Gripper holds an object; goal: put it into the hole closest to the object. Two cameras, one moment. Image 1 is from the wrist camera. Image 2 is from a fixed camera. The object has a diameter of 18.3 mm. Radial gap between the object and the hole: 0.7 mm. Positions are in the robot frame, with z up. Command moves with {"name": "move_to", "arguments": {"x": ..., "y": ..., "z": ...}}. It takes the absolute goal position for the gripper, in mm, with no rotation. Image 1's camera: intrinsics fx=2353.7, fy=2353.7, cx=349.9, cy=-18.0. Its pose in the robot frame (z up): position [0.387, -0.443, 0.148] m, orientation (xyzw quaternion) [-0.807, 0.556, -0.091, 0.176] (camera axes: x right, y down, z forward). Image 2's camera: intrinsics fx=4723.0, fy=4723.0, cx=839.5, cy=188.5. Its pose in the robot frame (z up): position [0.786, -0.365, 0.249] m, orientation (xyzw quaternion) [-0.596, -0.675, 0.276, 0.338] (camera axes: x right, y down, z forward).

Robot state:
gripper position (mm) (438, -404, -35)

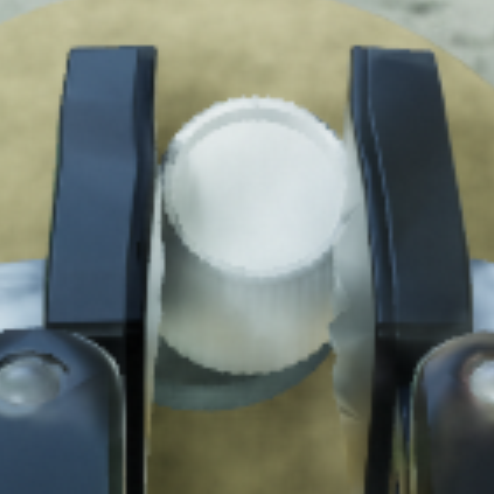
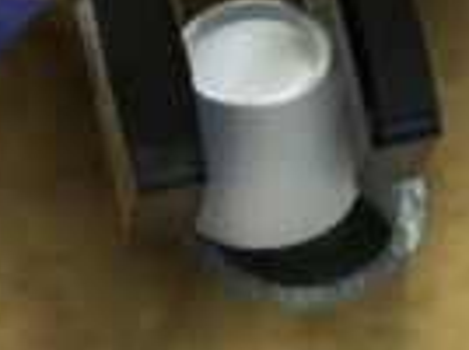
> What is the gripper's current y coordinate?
-404 mm
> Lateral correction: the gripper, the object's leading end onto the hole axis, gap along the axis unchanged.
{"name": "move_to", "arguments": {"x": 437, "y": -401, "z": -35}}
